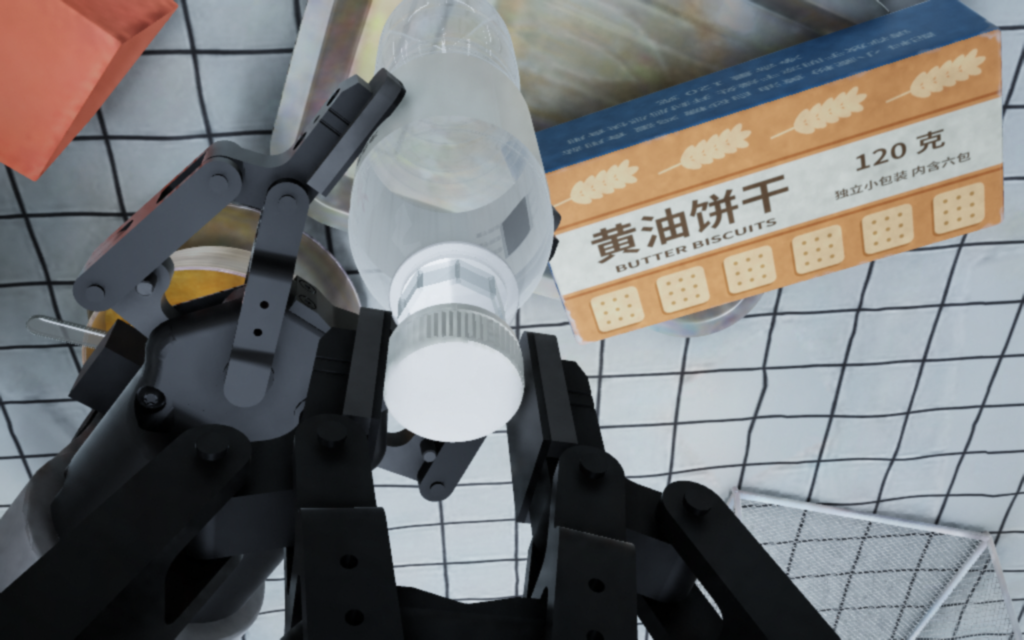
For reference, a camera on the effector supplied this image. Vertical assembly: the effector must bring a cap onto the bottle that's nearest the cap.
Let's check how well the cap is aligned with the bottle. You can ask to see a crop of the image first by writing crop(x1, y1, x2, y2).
crop(390, 210, 590, 410)
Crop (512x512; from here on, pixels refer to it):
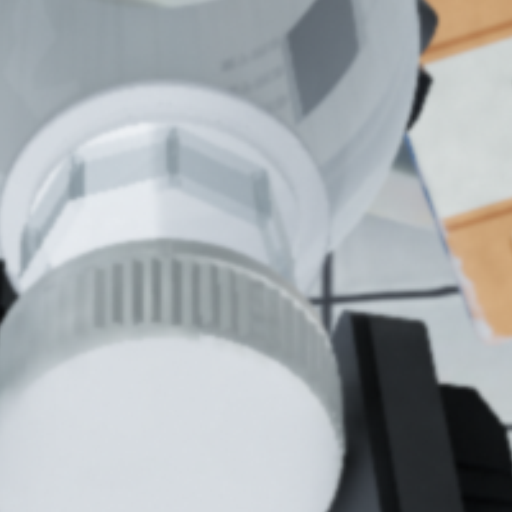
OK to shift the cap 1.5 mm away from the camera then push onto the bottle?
No. That move goes the wrong way. Tilt the cap's rear end 3° towards the camera, pivoting on its leading end. Shift the cap 1.5 mm towards the camera. Then push it straight on.
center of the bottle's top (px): (158, 294)
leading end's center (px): (162, 375)
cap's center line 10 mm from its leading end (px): (163, 454)
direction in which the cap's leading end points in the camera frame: [-0.06, -0.60, 0.80]
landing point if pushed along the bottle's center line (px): (160, 309)
